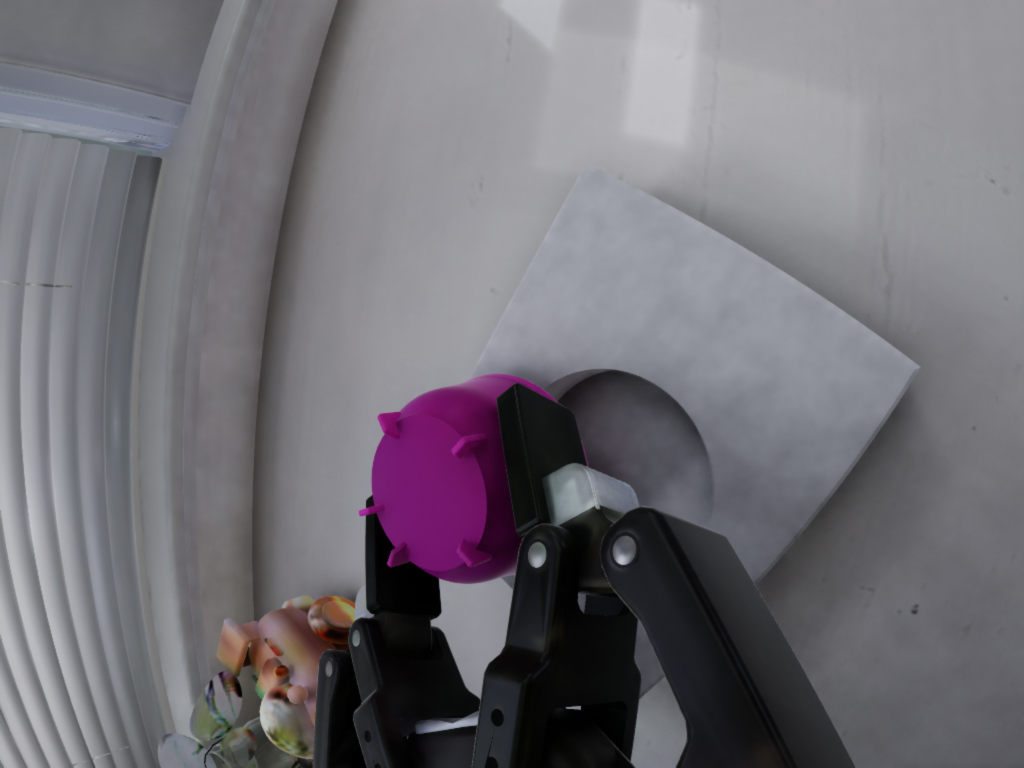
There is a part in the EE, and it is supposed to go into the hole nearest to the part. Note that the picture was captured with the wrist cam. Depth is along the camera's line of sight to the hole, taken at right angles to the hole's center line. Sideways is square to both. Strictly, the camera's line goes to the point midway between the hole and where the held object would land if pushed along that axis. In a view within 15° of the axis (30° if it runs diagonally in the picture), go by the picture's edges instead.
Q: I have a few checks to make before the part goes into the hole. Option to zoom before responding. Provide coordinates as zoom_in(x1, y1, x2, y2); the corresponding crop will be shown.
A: zoom_in(260, 90, 860, 690)
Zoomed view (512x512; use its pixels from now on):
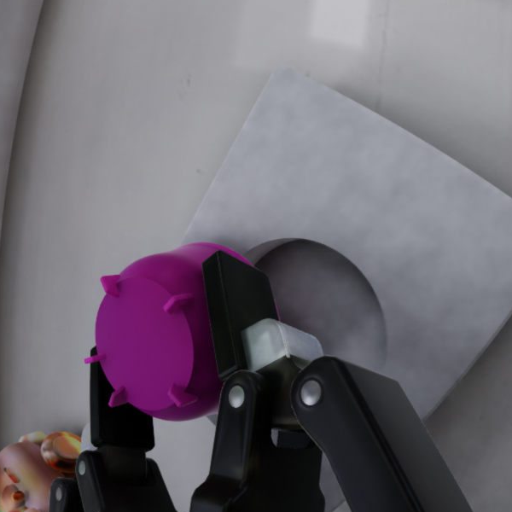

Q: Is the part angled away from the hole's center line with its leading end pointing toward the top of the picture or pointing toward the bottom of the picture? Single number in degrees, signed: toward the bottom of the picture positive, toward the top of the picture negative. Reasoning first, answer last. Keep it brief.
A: Leading end at (203, 329)
30 mm back along its center line: (143, 344)
If it were straight, that would be at (143, 345)
The difference has a component of 1.2 px toward the top of the picture
At about 3.42 px/mm, that's 1.2 / 3.42 = 0.4 mm
Its rear end leans asin(0.4 / 30) = 1° that way, so its leading end points toward the bottom of the picture
Final answer: 1

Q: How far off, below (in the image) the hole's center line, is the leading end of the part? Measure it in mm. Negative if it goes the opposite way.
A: -11.4

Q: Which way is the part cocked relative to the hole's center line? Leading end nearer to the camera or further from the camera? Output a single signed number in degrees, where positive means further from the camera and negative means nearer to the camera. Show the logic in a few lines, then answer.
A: Leading end at (203, 329)
30 mm back along its center line: (143, 344)
If it were straight, that would be at (143, 345)
The difference has a component of 0.0 px further from the camera
At about 2.41 px/mm, that's 0.0 / 2.41 = 0.0 mm
Its rear end leans asin(0.0 / 30) = 0° that way
Final answer: 0

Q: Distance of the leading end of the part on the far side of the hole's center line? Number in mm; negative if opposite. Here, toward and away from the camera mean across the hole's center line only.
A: 26.7

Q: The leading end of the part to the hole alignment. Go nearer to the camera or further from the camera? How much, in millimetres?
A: Nearer, 26.7 mm

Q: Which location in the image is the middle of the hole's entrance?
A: (289, 336)

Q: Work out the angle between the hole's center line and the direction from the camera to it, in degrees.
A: 27°

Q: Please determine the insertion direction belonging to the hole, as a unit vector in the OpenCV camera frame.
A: [0.56, -0.02, 0.83]

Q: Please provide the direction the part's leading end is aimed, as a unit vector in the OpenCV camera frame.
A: [0.57, -0.01, 0.82]

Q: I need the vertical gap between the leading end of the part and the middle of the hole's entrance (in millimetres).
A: 7.3 mm

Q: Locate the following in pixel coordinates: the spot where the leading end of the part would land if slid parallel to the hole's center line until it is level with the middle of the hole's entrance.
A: (215, 326)

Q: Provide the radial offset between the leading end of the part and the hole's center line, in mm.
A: 29.0 mm
